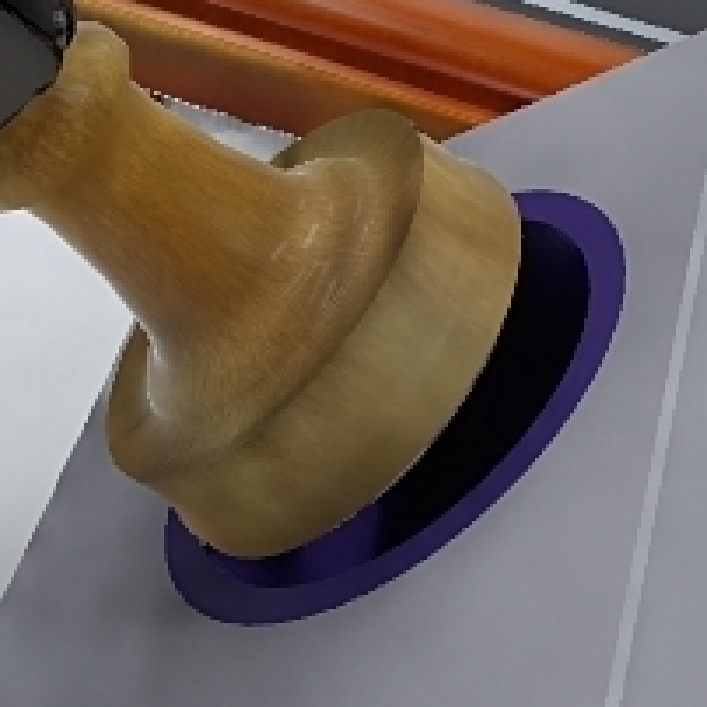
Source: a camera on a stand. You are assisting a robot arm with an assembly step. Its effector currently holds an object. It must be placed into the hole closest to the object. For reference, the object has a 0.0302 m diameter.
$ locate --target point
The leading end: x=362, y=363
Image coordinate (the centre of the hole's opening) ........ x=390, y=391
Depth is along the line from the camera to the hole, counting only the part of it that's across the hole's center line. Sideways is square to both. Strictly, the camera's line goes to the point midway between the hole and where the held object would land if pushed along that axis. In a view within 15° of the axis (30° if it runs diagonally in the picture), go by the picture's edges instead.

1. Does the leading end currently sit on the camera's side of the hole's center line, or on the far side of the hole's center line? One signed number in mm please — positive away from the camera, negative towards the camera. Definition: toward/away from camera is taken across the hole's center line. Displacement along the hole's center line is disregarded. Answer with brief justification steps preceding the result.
Leading end at x=362, y=363, hole at x=390, y=391
Gap along the axis ≈ 4.2 mm
Pushed straight in, it lands at x=400, y=403
Its miss has a component of 15.2 px towards the camera
Scale that way ≈ 7.22 px/mm
Offset = 15.2 / 7.22 = 2.1 mm
Answer: -2.1
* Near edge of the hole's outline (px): x=478, y=485
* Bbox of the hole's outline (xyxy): [198, 219, 590, 588]
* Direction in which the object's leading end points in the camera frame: [0.61, 0.58, 0.54]
